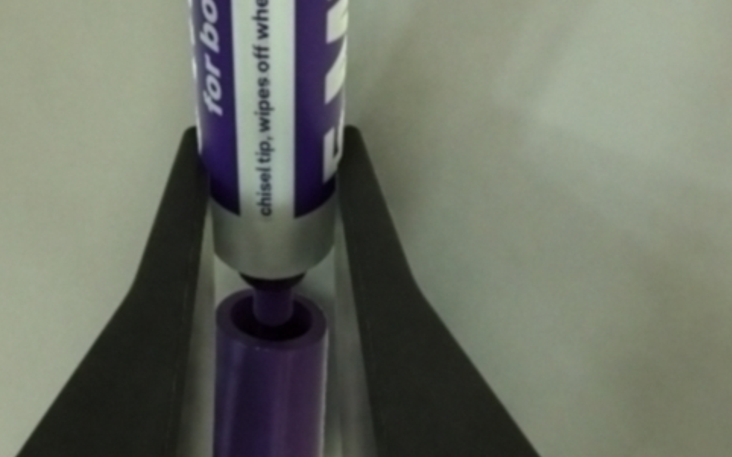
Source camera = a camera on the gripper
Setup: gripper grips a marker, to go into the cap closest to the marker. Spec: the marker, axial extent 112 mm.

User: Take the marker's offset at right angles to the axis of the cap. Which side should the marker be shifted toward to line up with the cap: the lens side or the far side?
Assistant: the far side

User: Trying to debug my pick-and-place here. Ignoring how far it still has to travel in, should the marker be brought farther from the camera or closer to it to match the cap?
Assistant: Farther

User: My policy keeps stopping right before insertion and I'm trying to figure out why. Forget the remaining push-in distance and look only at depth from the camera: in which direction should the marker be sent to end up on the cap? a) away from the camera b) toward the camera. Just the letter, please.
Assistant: a

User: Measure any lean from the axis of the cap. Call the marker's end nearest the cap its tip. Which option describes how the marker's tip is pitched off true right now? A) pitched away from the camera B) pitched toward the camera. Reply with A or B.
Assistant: A

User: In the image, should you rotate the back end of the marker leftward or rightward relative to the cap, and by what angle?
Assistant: Rightward, 4°
